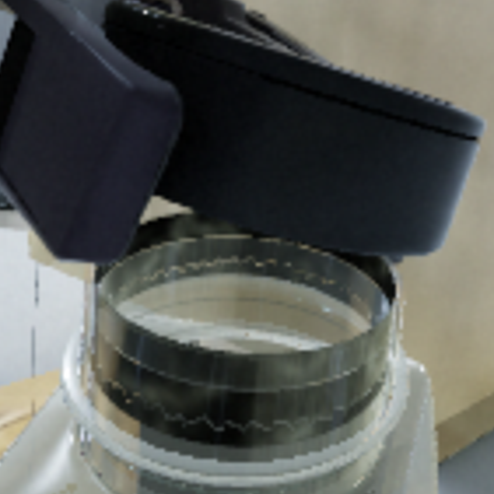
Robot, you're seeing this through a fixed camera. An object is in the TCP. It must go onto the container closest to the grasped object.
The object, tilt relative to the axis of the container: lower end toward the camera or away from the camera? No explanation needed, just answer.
toward
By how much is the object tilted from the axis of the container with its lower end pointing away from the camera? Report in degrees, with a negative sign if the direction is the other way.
-9.6
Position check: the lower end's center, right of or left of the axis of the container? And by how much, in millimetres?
1.4 mm right
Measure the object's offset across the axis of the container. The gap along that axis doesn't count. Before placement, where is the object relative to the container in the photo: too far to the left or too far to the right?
It's too far to the right.
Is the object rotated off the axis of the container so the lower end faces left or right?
left
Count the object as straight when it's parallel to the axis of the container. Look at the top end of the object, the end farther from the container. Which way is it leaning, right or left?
Right
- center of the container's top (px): (251, 267)
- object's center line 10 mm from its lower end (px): (287, 122)
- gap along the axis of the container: 13.6 mm
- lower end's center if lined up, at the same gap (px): (259, 186)
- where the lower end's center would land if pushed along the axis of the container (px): (260, 267)
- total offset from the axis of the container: 1.5 mm
